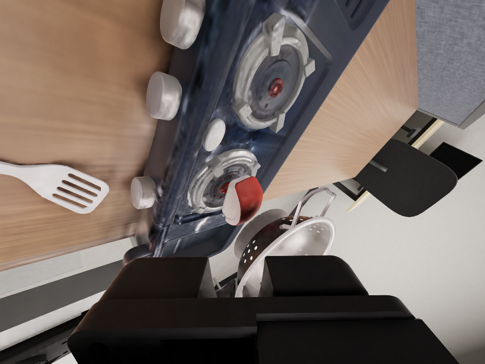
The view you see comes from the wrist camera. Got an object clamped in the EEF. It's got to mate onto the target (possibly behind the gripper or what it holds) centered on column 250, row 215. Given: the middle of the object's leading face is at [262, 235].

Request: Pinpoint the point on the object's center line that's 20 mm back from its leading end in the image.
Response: [276, 251]
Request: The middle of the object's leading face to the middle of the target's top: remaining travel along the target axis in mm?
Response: 20.1 mm
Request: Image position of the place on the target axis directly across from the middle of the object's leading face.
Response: [263, 231]
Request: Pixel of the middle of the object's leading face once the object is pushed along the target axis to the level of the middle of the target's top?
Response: [249, 219]
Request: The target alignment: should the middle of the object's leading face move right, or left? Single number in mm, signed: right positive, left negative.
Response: 3.1
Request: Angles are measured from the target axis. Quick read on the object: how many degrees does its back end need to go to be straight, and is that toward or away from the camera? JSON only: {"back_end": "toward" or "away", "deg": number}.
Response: {"back_end": "away", "deg": 16}
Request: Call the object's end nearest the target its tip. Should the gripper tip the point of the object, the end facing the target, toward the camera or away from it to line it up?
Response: Toward the camera
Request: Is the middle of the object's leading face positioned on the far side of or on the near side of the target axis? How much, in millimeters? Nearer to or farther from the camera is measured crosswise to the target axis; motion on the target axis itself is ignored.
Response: Hard to tell from this view: probably between 0.0 mm and 12.0 mm to the far side. I'd look again from closer, or from another side.
